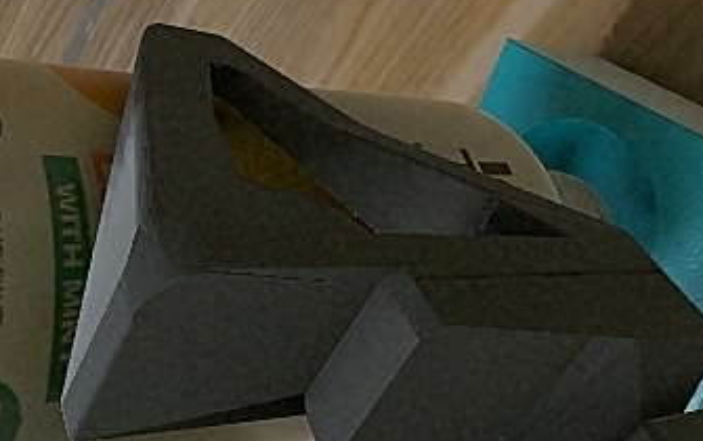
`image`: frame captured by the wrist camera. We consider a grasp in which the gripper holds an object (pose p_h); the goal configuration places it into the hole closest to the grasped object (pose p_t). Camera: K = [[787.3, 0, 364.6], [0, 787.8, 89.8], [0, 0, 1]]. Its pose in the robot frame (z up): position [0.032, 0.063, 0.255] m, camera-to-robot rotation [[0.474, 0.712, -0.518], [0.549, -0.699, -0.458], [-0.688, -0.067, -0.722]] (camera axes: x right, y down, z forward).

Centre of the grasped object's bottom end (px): (560, 233)
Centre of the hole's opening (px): (567, 210)
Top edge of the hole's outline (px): (553, 119)
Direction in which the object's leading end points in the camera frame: [0.73, 0.08, 0.68]
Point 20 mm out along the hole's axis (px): (528, 213)
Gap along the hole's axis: 1.5 mm
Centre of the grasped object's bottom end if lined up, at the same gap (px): (564, 210)
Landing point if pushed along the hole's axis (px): (563, 233)
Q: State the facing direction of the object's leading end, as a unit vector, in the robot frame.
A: [0.05, 0.03, -1.00]
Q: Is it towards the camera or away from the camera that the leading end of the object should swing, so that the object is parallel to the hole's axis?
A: Away
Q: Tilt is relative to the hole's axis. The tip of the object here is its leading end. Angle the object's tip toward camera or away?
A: away
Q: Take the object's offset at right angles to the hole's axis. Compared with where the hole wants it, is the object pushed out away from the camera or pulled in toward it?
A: Pushed out
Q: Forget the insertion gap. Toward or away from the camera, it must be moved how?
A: Toward the camera
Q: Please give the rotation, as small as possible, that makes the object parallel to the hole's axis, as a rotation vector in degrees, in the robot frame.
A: [-2, 3, 0]
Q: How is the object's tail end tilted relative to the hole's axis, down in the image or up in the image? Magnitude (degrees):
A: 1 deg up
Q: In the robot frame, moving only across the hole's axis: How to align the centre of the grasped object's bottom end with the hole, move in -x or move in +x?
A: -x
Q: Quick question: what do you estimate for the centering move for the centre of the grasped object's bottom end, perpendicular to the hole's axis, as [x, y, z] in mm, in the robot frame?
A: [-3.8, 5.2, 0.0]
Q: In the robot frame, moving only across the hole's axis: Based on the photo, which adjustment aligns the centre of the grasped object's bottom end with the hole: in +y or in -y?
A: +y
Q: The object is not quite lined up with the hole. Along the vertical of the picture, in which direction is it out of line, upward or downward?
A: Downward
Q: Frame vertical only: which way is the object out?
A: Toward the bottom
